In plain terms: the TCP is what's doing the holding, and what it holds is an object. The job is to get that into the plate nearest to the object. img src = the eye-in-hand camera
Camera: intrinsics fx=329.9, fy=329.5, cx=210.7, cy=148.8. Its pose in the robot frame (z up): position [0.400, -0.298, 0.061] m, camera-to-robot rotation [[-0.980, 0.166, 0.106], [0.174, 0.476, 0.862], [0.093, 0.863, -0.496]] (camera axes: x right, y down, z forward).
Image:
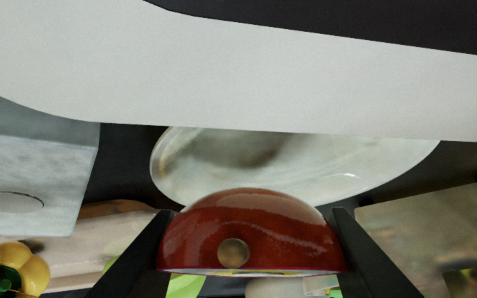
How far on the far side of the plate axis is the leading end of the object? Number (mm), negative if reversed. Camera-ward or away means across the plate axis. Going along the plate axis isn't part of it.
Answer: -7
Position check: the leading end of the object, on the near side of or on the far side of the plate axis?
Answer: near side
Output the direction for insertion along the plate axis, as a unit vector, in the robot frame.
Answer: [0.00, 0.00, -1.00]
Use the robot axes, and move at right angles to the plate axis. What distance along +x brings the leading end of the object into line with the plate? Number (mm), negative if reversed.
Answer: -16
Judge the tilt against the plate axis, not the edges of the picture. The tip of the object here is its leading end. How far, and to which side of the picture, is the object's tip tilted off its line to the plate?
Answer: 8° to the right
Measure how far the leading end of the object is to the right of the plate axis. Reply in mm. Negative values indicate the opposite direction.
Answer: -16
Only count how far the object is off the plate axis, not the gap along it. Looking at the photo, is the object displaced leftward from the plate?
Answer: Yes
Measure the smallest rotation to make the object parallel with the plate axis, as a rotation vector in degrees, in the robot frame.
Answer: [5, -7, 0]
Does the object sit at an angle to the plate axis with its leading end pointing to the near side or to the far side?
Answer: near side
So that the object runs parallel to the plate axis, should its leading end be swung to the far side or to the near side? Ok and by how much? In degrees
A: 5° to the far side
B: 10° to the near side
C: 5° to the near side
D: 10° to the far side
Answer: A
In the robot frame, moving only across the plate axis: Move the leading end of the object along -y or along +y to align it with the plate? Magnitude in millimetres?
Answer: +y, 6 mm
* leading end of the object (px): (248, 191)
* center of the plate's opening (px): (290, 168)
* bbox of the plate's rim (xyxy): [158, 80, 433, 212]
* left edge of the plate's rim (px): (166, 190)
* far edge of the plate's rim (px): (292, 208)
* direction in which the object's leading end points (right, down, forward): [0.02, -0.92, 0.40]
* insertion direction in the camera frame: [-0.09, -0.86, 0.50]
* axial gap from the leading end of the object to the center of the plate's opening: 9 mm
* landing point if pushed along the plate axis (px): (245, 168)
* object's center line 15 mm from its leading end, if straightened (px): (256, 235)
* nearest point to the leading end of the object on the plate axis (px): (295, 190)
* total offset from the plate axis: 17 mm
